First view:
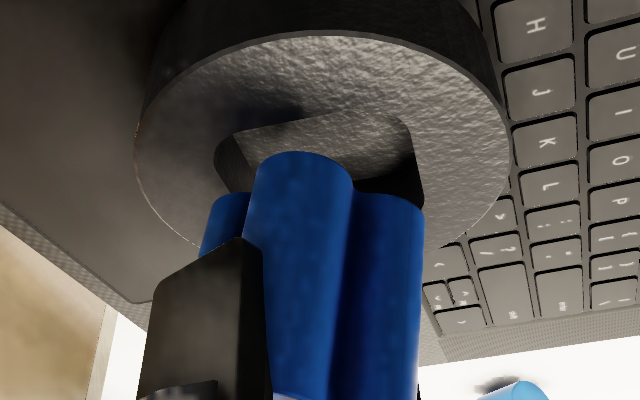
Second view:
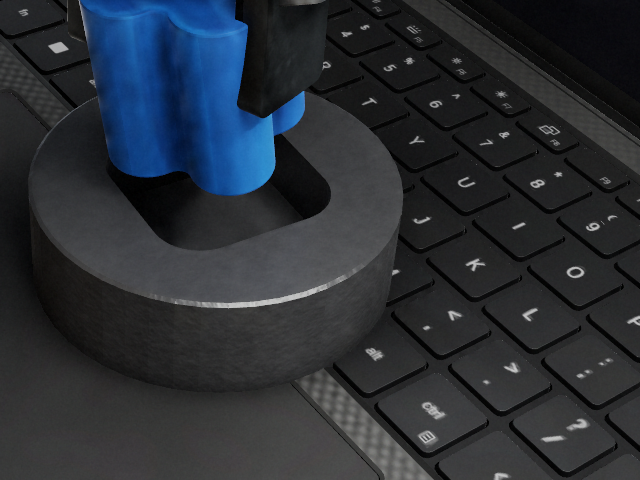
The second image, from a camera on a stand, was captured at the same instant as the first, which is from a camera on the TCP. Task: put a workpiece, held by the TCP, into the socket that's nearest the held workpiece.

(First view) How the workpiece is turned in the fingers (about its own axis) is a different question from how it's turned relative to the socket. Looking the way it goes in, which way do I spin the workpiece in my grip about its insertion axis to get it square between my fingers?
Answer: Clockwise

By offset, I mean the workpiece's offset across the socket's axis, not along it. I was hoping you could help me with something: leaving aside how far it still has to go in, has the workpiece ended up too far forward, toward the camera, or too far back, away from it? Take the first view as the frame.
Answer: forward

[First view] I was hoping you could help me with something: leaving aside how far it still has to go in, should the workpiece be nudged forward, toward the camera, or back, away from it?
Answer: back

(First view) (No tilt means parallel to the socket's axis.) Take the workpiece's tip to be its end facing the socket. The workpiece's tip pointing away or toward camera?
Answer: toward

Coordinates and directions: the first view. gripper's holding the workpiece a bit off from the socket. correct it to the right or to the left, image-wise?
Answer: to the right

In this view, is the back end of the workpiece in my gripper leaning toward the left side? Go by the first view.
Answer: Yes

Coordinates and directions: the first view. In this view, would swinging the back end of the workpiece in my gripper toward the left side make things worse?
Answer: Yes

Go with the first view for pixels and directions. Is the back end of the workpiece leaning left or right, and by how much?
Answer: Left, 8.0°
